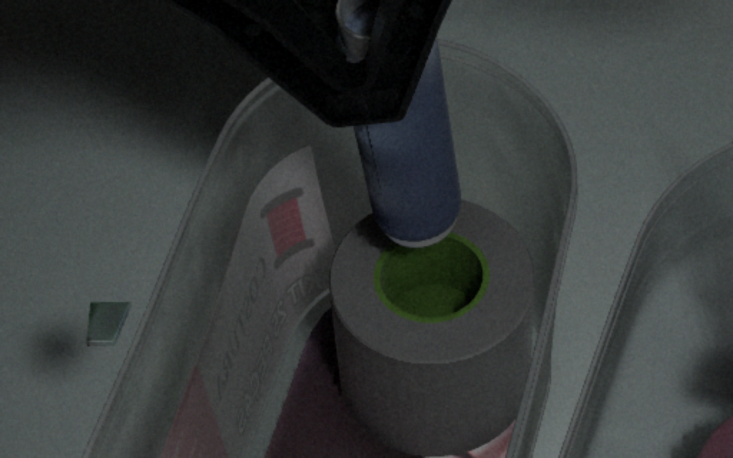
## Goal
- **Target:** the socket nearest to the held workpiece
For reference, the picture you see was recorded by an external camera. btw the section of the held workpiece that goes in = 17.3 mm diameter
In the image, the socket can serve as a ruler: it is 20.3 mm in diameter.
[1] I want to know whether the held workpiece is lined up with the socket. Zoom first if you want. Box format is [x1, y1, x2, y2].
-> [310, 120, 600, 410]
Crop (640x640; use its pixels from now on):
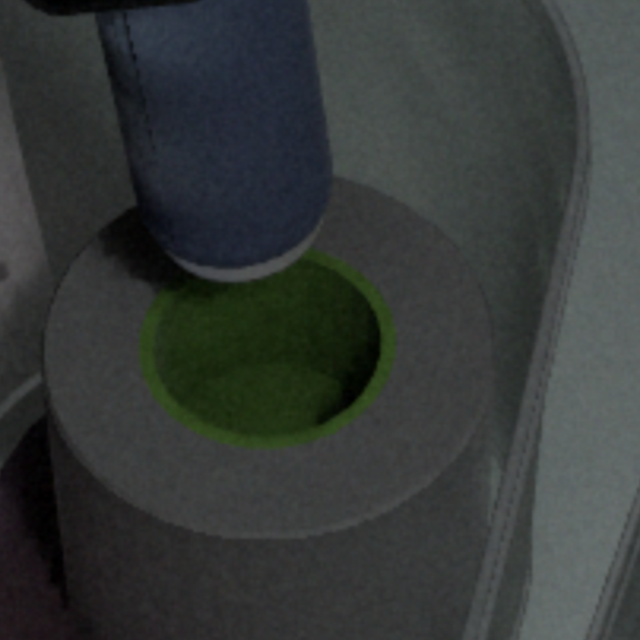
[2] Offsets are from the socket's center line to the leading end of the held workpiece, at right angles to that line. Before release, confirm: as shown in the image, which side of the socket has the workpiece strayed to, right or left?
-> Left
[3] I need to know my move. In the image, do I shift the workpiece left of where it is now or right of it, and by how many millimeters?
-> Right of it, 2 mm
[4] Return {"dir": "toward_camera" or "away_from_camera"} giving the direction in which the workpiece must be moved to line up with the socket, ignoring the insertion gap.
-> {"dir": "toward_camera"}
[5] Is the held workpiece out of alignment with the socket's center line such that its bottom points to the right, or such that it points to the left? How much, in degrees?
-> right, 3.3 degrees
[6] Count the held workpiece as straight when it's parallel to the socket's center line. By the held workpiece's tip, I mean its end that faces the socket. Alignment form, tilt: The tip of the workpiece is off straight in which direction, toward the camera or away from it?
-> The tip is off straight by 2.3° away from the camera.
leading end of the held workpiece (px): (240, 217)
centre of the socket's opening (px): (267, 343)
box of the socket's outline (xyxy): [153, 254, 380, 436]
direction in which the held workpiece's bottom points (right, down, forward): [0.11, 0.57, 0.82]
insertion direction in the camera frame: [0.05, 0.60, 0.80]
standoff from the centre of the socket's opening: 15 mm
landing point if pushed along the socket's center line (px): (245, 317)
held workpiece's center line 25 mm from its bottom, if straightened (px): (232, 30)
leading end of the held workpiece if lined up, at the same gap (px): (263, 243)
